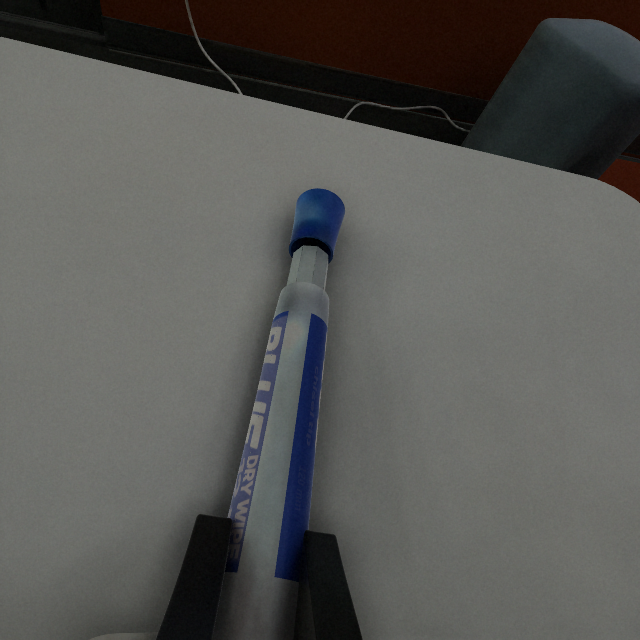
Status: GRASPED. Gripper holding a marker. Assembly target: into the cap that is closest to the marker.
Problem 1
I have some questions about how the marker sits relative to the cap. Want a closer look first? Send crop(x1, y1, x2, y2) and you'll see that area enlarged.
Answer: crop(250, 240, 390, 380)
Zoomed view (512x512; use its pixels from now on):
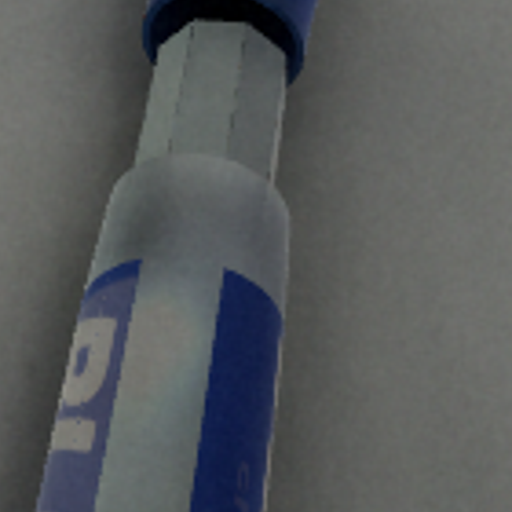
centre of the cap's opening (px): (222, 46)
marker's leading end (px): (223, 69)
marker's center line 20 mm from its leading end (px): (197, 225)
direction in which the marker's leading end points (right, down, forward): [0.10, -0.78, 0.62]
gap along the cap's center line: 1 mm
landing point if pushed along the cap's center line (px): (224, 61)
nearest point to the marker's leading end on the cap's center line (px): (220, 54)
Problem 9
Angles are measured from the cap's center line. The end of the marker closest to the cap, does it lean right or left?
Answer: It leans left.
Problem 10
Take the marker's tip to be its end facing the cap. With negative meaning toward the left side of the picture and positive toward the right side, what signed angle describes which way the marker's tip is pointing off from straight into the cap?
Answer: -2°
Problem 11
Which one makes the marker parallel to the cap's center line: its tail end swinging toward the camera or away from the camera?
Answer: away
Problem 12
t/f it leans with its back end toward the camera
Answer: true
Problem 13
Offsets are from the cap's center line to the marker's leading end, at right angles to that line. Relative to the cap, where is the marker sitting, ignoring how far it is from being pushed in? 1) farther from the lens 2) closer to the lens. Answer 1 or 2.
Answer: 1
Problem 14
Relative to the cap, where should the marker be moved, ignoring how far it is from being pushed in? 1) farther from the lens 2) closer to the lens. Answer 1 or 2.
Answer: 2
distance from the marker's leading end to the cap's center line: 2 mm
